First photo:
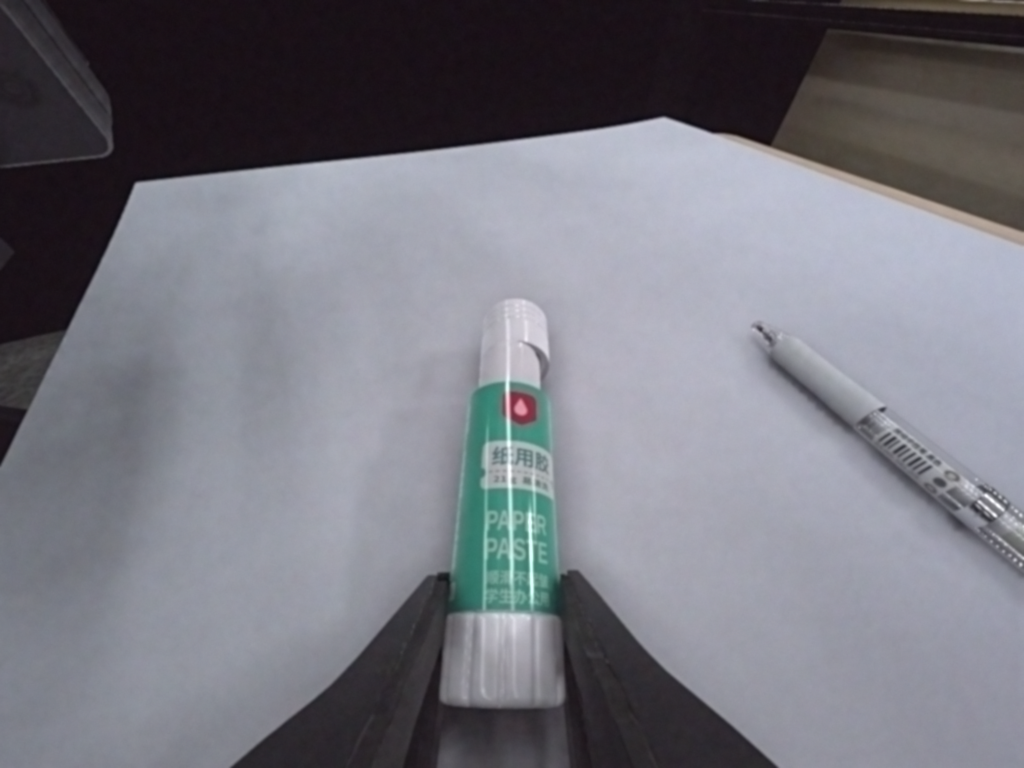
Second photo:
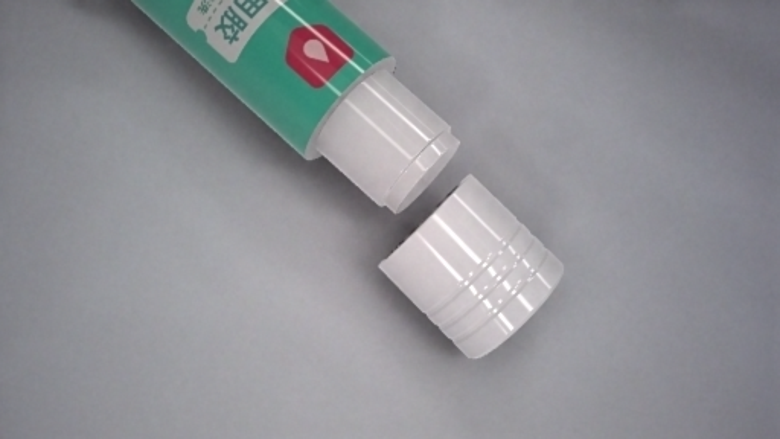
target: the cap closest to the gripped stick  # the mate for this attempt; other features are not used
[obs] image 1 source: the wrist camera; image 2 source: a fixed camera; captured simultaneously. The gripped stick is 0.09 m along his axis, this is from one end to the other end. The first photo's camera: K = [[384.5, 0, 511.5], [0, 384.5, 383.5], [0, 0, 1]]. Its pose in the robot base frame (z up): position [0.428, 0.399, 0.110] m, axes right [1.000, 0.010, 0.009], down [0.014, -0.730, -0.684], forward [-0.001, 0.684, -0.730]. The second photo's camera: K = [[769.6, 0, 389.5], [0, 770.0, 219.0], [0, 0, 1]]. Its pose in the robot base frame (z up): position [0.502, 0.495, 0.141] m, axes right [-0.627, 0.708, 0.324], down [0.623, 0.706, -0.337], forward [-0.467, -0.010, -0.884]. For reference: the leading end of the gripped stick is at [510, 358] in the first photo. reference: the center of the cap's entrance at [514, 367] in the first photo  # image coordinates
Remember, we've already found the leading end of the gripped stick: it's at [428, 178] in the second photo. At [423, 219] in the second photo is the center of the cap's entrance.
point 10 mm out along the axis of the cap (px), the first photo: [514, 387]
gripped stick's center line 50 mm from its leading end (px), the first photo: [506, 504]
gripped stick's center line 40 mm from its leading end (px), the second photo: [270, 38]
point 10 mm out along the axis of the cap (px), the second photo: [387, 183]
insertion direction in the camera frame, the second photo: [0.71, 0.71, -0.01]
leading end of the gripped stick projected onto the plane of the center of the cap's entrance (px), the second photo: [447, 197]
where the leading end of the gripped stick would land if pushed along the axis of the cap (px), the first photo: [510, 348]

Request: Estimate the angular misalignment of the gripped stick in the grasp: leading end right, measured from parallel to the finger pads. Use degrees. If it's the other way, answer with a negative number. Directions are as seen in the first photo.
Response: +1

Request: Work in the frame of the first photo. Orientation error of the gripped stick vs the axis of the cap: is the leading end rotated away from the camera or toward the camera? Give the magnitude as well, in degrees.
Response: toward, 6°

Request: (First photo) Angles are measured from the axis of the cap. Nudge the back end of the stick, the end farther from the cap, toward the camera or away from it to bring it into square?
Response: Toward the camera

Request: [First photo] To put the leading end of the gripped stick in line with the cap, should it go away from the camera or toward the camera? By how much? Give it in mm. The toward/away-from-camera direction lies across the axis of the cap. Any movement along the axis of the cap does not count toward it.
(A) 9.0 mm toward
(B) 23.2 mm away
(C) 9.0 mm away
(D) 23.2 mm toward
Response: C

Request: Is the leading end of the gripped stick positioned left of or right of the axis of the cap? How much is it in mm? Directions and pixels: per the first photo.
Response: left, 1.7 mm

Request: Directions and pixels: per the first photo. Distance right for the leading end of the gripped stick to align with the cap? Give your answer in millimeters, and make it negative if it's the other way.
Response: +1.7
